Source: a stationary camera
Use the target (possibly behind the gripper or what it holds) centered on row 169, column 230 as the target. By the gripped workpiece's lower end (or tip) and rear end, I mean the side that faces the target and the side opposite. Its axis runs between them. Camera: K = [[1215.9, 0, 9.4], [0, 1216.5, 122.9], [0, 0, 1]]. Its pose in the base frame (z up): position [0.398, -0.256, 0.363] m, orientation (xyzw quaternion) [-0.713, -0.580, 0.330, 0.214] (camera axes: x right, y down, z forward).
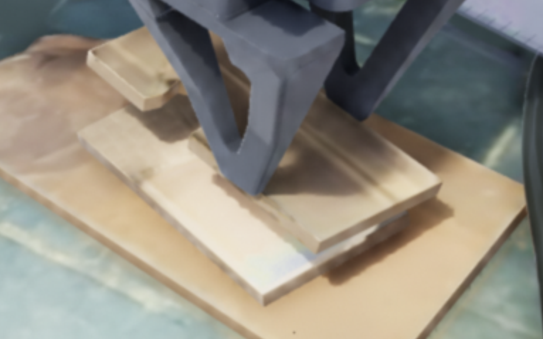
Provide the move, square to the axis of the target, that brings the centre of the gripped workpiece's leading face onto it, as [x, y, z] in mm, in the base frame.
[-2.3, -8.1, 0.0]
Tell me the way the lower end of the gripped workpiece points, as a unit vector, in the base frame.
[0.02, -0.20, -0.98]
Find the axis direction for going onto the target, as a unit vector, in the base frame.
[0.00, 0.00, -1.00]
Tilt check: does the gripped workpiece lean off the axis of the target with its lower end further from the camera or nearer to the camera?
Nearer
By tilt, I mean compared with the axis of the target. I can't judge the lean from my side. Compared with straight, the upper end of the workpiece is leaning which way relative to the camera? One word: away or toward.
away
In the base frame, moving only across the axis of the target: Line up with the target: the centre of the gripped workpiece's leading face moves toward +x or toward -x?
-x
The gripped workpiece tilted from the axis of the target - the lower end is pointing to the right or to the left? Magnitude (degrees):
Left, 11.3°
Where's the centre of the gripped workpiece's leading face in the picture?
[251, 125]
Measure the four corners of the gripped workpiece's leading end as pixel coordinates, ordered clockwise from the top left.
[86, 65], [190, 13], [436, 193], [326, 265]
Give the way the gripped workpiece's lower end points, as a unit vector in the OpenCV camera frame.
[0.03, 0.73, 0.68]
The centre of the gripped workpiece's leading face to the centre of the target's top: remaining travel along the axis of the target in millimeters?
20 mm
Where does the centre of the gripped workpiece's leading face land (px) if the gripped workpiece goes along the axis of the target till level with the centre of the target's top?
[256, 168]
